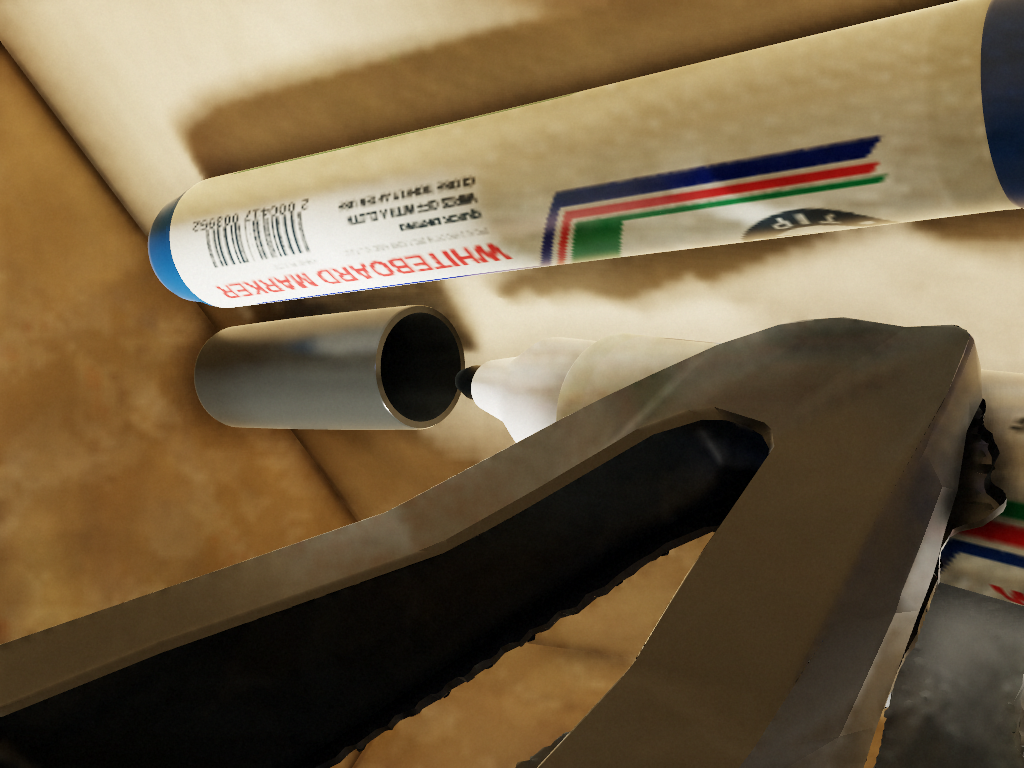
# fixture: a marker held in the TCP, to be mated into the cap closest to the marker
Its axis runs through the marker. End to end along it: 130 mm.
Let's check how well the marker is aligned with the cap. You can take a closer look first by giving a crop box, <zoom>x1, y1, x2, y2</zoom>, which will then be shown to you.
<zoom>360, 190, 730, 560</zoom>
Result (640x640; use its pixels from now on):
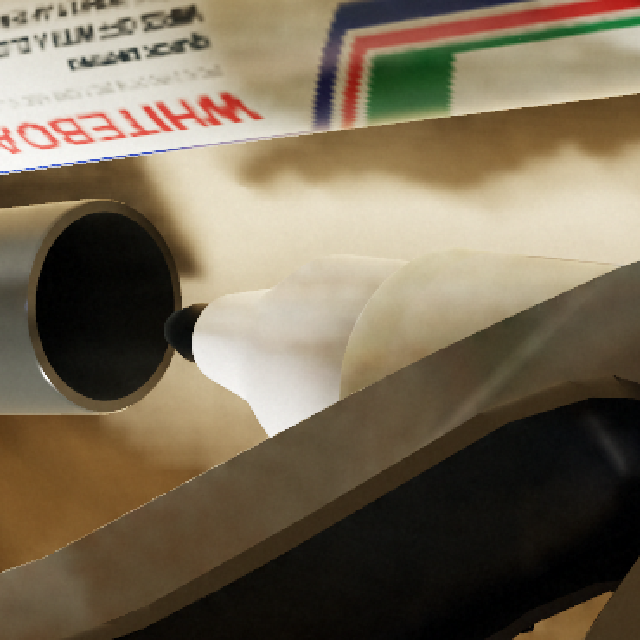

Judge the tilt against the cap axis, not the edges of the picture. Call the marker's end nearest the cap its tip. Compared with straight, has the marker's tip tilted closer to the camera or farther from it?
Farther from the camera.

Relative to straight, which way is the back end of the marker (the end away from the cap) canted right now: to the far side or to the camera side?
Camera side
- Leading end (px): (174, 327)
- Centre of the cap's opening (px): (107, 305)
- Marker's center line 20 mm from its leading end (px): (359, 362)
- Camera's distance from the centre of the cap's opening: 13.5 cm
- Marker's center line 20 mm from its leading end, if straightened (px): (411, 317)
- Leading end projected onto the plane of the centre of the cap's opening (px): (107, 330)
